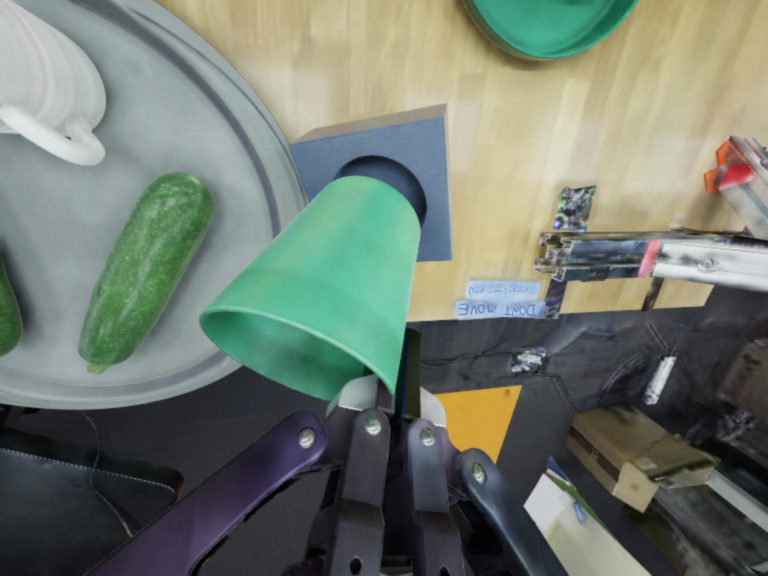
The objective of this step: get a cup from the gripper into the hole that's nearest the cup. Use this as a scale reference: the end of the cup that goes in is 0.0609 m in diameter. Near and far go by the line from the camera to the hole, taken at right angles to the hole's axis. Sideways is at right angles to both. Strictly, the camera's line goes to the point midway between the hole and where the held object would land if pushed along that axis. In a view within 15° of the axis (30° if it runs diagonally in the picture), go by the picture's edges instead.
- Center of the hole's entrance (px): [376, 207]
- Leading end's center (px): [368, 223]
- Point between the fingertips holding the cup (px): [390, 338]
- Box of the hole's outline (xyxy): [329, 155, 426, 249]
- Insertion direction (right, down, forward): [0.20, -0.65, 0.74]
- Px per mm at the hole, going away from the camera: 1.4
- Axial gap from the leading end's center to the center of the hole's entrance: 28.1 mm
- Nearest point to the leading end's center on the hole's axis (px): [365, 230]
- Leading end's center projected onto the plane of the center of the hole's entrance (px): [380, 201]
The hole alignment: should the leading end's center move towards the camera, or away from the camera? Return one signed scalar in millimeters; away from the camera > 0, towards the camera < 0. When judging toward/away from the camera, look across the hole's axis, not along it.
5.0
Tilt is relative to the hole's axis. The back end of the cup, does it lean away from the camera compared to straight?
Yes
